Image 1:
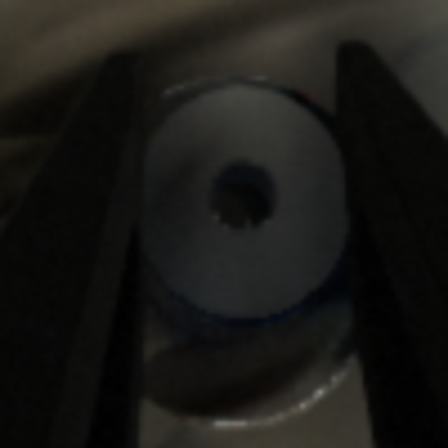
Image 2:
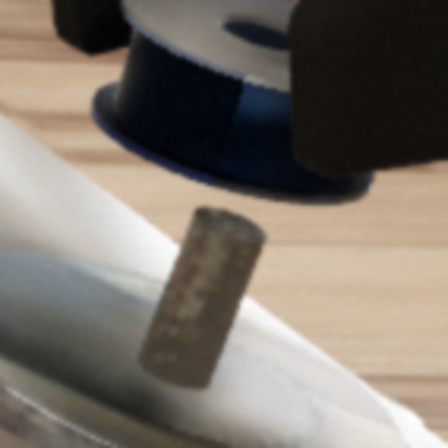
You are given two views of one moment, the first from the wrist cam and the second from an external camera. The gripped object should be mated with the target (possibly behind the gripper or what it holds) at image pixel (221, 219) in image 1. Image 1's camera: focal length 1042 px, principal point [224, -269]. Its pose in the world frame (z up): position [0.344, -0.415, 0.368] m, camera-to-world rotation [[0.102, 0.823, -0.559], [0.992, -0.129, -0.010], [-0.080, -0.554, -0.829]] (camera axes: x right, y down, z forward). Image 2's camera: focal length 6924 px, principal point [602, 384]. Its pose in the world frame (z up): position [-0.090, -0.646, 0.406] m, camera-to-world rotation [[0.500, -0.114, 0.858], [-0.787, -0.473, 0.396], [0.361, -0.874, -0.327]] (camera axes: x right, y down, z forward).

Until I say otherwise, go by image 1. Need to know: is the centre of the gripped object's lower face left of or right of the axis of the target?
Right
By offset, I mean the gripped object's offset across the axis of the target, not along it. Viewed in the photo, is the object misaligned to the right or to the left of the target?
Right
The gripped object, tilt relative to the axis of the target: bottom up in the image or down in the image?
Down
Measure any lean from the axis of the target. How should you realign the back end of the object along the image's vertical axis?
Tilt it down
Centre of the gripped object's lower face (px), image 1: [242, 213]
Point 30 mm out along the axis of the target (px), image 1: [192, 160]
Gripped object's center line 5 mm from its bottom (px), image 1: [242, 203]
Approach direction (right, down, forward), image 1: [0.08, 0.55, 0.83]
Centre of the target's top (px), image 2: [230, 224]
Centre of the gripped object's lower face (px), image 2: [231, 146]
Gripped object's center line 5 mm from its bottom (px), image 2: [250, 82]
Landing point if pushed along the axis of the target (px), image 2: [207, 207]
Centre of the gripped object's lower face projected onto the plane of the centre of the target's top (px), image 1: [245, 221]
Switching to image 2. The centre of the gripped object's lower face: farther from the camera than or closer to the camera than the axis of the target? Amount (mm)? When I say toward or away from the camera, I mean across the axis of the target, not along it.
Farther, 1.7 mm
